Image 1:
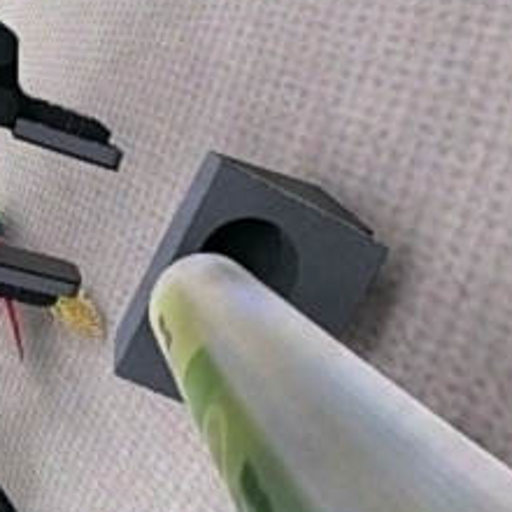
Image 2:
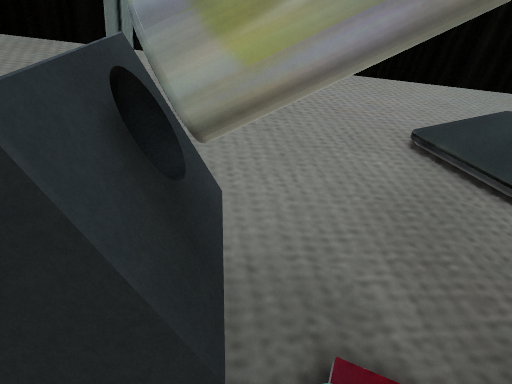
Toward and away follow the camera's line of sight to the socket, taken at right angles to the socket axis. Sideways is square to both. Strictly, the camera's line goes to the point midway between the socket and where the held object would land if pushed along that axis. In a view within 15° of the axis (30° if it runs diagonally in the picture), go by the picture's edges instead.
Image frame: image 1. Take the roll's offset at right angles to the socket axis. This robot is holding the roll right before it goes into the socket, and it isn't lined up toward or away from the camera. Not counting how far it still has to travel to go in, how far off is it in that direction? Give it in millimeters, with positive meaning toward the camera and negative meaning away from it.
-0.6 mm

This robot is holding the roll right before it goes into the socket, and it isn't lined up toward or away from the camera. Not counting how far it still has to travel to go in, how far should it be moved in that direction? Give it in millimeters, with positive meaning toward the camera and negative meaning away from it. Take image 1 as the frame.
+0.6 mm

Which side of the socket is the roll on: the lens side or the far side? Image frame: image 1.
the far side

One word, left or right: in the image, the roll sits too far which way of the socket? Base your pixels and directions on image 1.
left

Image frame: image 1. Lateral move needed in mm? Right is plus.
20.2 mm

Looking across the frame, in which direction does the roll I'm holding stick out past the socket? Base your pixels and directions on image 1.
To the left.

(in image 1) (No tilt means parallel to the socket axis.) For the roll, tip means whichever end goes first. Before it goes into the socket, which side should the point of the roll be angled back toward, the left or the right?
It should be angled back toward the right.
